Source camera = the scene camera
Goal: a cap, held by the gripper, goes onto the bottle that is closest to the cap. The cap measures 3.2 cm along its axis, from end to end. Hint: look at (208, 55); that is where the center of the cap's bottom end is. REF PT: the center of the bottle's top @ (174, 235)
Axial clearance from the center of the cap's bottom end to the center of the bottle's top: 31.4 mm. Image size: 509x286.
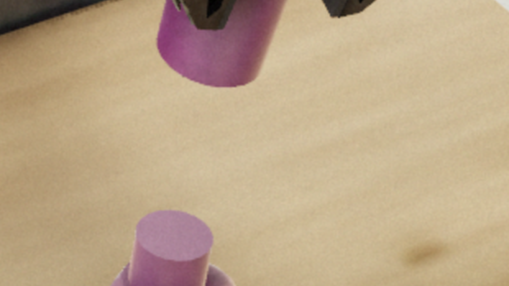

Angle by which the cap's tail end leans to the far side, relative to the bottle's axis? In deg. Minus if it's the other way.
0
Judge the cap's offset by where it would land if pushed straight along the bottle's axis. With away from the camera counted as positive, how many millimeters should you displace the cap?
-1.6 mm
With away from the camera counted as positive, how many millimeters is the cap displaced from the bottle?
1.6 mm
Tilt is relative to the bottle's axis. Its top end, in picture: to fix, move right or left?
left
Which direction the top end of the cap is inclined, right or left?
It is inclined to the right.
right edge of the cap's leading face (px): (262, 70)
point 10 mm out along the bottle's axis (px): (183, 182)
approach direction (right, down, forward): [-0.17, 0.74, 0.66]
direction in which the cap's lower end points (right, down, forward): [-0.27, 0.71, 0.65]
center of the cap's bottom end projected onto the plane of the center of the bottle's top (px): (177, 228)
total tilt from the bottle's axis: 6°
